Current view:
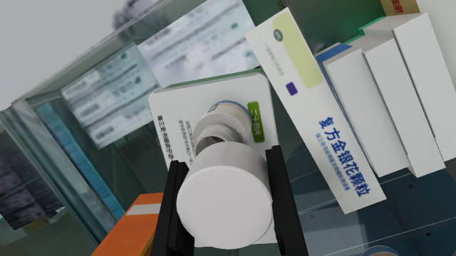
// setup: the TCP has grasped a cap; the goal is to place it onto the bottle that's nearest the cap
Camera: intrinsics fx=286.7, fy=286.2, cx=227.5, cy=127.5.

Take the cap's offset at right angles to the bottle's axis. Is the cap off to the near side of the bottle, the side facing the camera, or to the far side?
near
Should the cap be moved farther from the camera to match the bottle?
Yes
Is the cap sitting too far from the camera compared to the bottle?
No
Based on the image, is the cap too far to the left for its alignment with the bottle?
No
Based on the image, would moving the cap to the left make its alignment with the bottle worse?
No
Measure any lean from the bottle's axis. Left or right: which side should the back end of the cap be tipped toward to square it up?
Left
